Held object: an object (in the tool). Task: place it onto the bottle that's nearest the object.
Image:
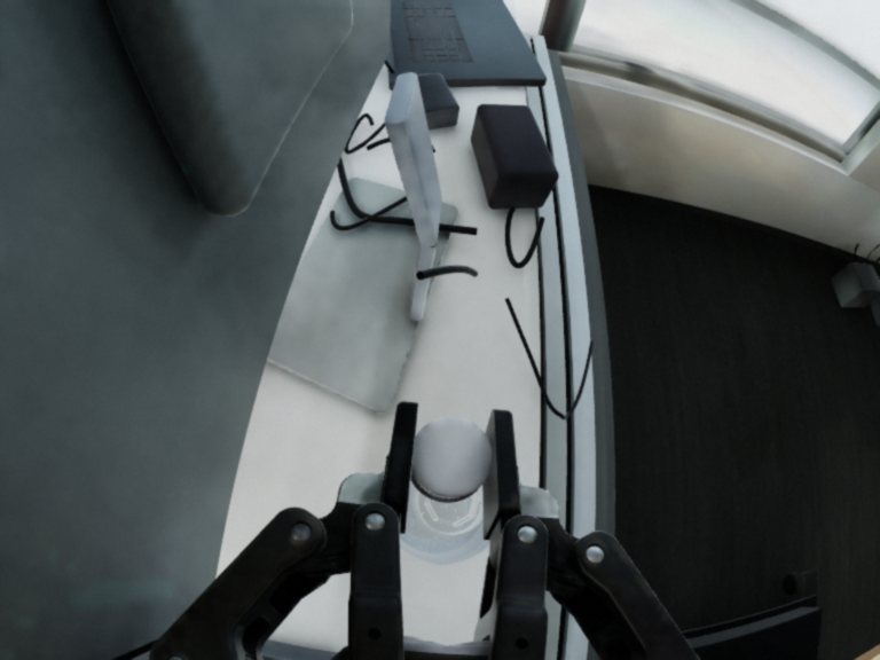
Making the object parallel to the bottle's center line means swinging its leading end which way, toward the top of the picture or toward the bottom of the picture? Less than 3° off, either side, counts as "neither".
neither
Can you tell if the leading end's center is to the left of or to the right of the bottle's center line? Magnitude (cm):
Left, 0.45 cm
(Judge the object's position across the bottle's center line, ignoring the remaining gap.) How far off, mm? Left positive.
4.5 mm
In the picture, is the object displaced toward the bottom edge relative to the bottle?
No
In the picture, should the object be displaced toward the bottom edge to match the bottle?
Yes
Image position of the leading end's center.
(447, 462)
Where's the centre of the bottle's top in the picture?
(453, 500)
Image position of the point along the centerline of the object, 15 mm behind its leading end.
(451, 456)
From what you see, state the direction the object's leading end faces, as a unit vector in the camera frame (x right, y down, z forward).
[-0.07, 0.42, 0.90]
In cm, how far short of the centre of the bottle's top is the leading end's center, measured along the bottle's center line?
Hard to tell from nearly end-on: probably 1.90 to 3.80 cm. A side view would settle it.
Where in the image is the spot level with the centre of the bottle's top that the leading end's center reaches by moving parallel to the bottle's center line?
(441, 470)
